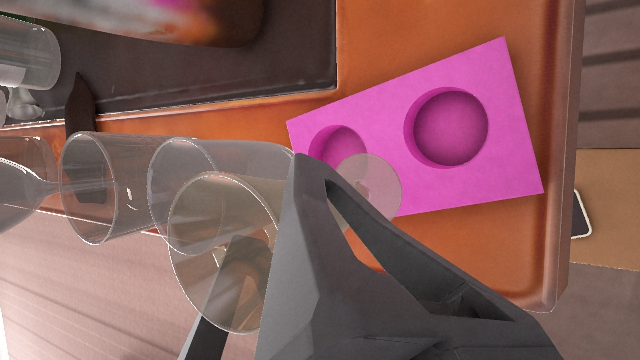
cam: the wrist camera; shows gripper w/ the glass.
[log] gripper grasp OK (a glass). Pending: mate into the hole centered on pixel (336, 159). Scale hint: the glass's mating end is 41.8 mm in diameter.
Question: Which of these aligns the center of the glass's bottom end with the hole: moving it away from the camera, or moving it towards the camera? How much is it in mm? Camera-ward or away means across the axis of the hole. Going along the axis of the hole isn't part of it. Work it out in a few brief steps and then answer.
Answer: Leading end at [365, 191], hole at [336, 159]
Gap along the axis ≈ 18.9 mm
Pushed straight in, it lands at [378, 186]
Its miss has a component of 34.6 px towards the camera
Scale that way ≈ 1.48 px/mm
Offset = 34.6 / 1.48 = 23.4 mm
So: 23.4 mm away
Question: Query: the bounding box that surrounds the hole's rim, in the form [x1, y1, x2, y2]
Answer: [307, 124, 367, 192]
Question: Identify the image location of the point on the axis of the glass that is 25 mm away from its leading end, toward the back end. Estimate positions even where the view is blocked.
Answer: [344, 199]
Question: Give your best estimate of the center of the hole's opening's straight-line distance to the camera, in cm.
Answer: 21.4 cm
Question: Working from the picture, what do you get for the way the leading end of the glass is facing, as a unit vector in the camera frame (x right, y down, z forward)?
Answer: [0.52, -0.12, 0.85]
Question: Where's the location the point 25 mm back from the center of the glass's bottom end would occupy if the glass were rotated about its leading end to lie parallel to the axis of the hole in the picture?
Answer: [344, 198]
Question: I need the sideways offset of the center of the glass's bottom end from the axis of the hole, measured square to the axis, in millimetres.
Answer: 32.2
